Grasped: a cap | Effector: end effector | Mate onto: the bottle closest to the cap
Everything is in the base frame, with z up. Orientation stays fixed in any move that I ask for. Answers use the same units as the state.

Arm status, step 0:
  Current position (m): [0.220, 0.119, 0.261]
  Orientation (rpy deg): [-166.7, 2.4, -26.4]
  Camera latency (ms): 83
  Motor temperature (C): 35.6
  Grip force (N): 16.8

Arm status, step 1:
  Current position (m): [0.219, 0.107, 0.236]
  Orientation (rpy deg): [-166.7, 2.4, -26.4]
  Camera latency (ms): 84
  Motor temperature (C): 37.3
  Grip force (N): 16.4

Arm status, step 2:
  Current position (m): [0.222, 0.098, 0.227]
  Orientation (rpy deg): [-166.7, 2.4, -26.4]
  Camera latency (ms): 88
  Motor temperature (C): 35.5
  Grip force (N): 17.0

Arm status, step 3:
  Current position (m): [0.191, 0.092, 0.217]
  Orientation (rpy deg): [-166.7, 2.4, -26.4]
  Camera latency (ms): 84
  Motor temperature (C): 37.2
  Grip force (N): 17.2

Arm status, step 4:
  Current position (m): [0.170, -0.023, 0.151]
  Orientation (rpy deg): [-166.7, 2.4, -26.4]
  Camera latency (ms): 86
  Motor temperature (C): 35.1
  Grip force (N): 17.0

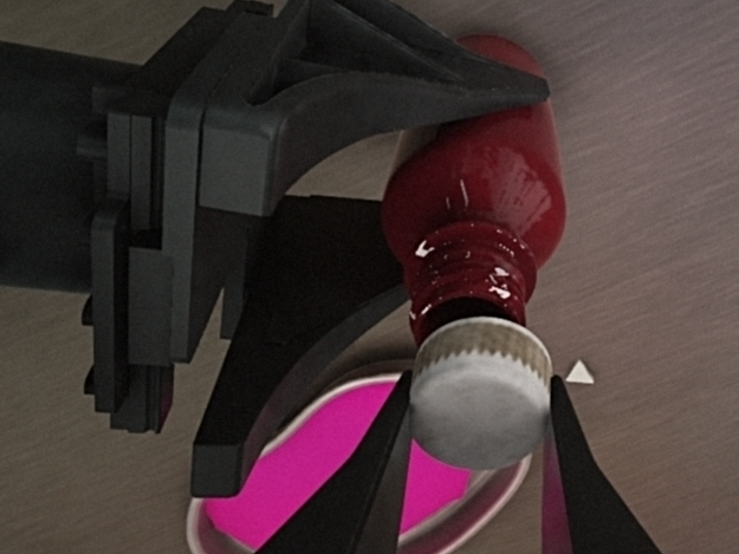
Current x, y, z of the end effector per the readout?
[0.170, -0.023, 0.151]
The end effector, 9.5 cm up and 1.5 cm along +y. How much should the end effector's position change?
[0.000, 0.015, 0.095]
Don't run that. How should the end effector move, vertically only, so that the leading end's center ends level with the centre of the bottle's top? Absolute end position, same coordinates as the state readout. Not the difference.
[0.170, -0.023, 0.145]
